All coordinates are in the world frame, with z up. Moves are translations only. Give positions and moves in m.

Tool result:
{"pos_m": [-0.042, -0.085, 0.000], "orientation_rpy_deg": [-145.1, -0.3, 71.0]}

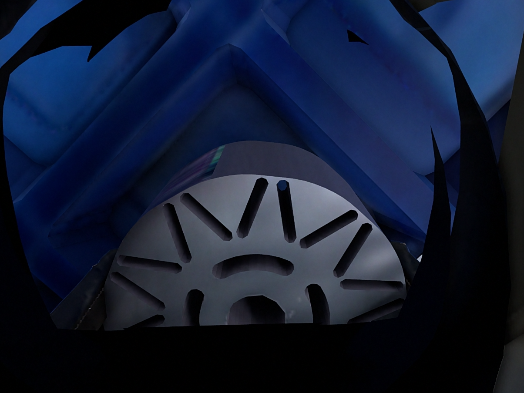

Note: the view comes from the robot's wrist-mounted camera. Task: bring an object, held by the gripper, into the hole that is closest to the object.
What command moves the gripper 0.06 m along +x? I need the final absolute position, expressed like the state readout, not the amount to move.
[0.018, -0.085, 0.000]
